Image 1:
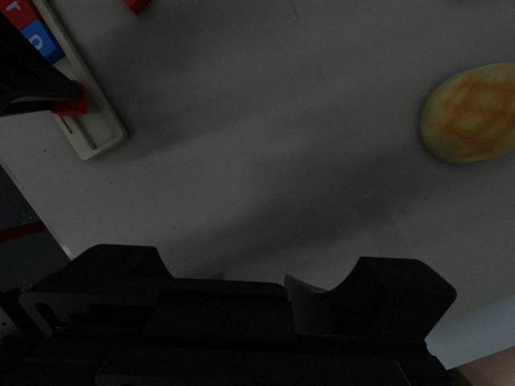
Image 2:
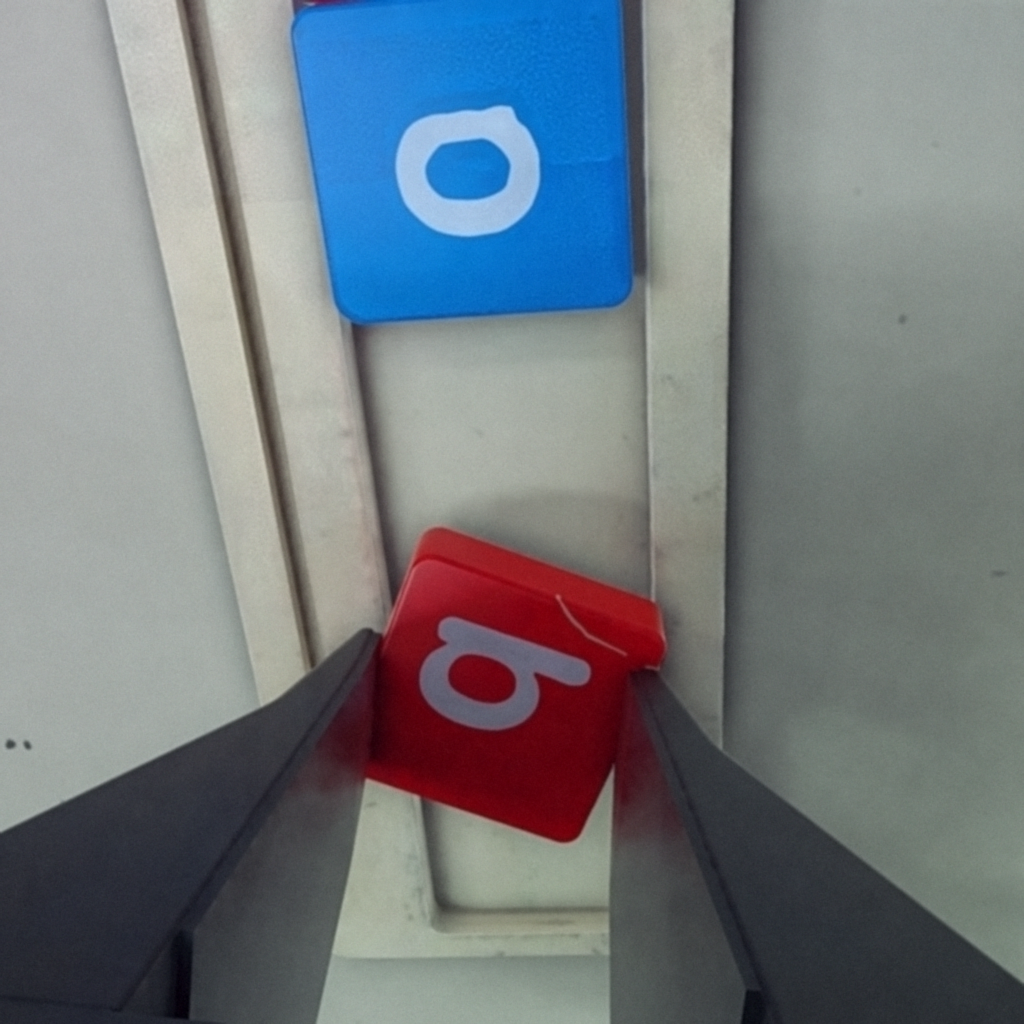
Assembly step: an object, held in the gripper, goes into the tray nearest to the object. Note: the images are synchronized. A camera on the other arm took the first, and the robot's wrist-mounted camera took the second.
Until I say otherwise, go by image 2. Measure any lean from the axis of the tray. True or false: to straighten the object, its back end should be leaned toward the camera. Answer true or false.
false
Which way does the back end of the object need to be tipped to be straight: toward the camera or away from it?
The back end needs to be tipped away from the camera.
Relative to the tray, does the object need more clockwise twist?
No.
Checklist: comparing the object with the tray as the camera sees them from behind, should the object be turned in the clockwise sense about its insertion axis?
No
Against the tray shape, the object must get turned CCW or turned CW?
CCW
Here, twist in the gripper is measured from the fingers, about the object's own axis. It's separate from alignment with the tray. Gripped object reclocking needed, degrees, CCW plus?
+15°
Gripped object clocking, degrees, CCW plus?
-15°
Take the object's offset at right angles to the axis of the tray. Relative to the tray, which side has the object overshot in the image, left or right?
Left
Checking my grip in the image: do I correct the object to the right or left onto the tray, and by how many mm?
Right, 2.1 mm
